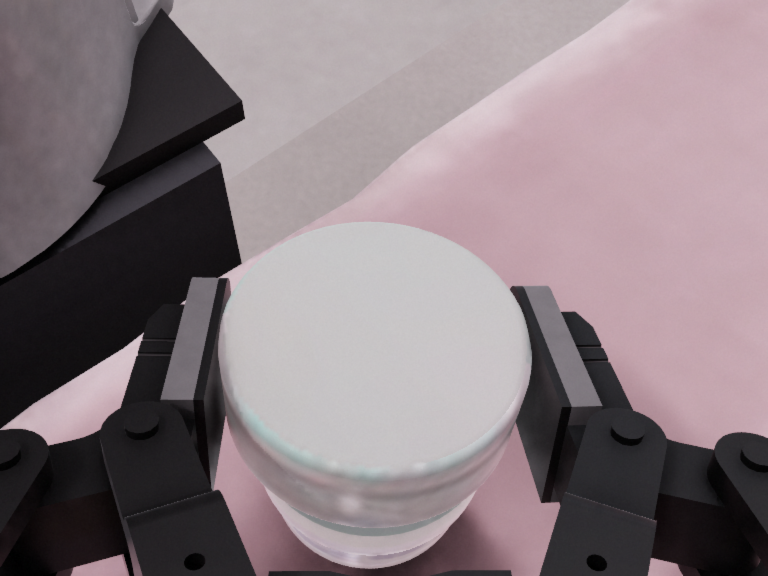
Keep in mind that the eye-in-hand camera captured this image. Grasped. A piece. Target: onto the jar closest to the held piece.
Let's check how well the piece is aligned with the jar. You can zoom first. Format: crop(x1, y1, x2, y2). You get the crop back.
crop(190, 146, 620, 576)
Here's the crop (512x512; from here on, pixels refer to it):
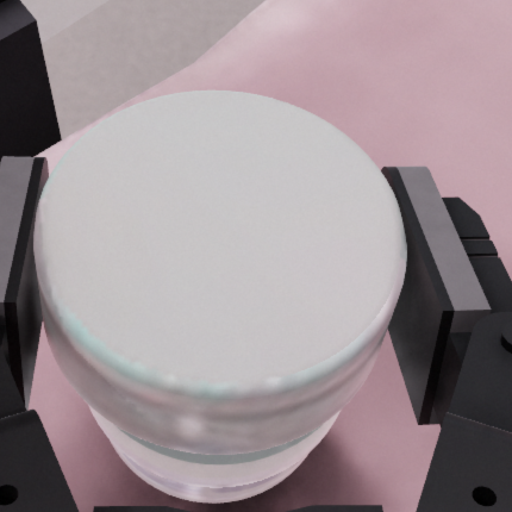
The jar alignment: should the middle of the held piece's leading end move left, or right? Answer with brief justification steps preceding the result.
Leading end at [215, 294], jar at [218, 312]
Gap along the axis ≈ 9.0 mm
Pushed straight on, it lands at [213, 313]
Its miss has a component of 4.3 px left
Scale that way ≈ 5.87 px/mm
Offset = 4.3 / 5.87 = 0.7 mm
=> right
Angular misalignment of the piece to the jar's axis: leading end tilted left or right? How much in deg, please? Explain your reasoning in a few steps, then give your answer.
Leading end at [215, 294]
20 mm back along its center line: [222, 221]
If it were straight, that would be at [218, 243]
The difference has a component of 2.7 px right
At about 6.81 px/mm, that's 2.7 / 6.81 = 0.4 mm
Its back end leans asin(0.4 / 20) = 1° that way, so its leading end points left
=> left, 1°
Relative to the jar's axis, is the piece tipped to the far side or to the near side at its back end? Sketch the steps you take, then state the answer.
If it were straight, the piece would be seen about 22° from end-on
It's seen about 33° from end-on
Its back end leans 33 - 22 = 11° to the far side, so its leading end points to the near side
=> far side
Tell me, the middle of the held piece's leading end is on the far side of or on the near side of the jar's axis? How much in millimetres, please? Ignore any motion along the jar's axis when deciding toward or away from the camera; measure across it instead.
near side, 0.2 mm
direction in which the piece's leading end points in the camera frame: [-0.07, 0.63, 0.77]
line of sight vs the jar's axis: 21°
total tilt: 11°
